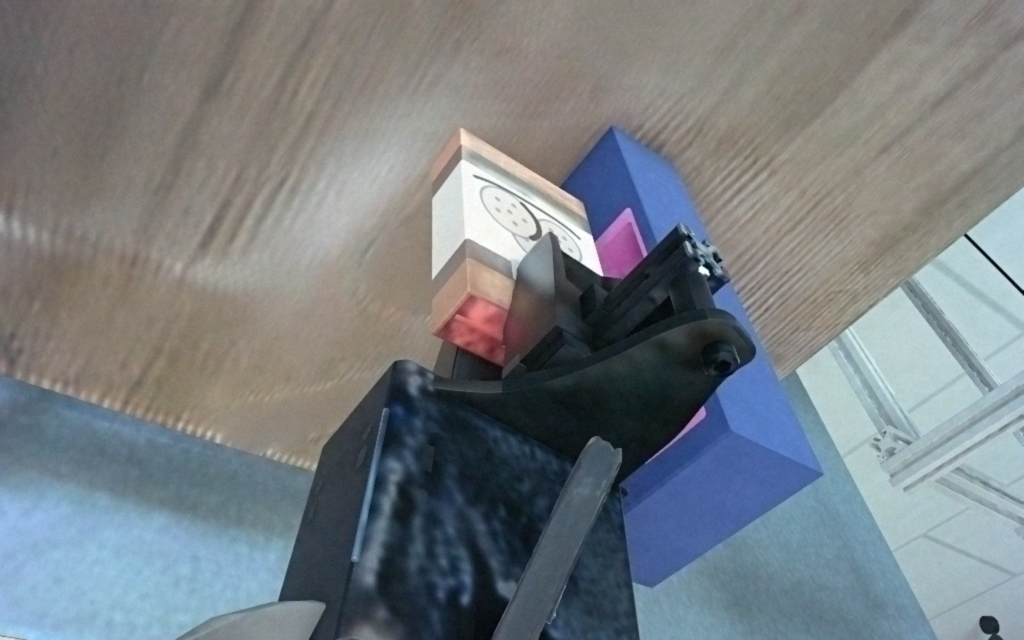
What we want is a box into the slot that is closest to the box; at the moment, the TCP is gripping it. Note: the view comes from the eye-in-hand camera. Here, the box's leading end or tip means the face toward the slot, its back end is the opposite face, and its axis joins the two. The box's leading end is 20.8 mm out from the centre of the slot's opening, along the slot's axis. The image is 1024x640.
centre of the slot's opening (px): (635,318)
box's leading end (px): (586,292)
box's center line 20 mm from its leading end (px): (530,261)
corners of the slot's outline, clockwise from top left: (630,219), (695,399), (642,442), (592,259)
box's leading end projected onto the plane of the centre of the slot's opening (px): (639,320)
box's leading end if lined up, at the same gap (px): (582,290)
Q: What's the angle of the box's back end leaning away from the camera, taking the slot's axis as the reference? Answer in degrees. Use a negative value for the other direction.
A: 0
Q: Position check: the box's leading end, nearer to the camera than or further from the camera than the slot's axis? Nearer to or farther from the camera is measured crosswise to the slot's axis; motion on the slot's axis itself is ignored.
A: nearer
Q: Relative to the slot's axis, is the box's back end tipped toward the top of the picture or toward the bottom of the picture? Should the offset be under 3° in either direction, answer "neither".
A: neither
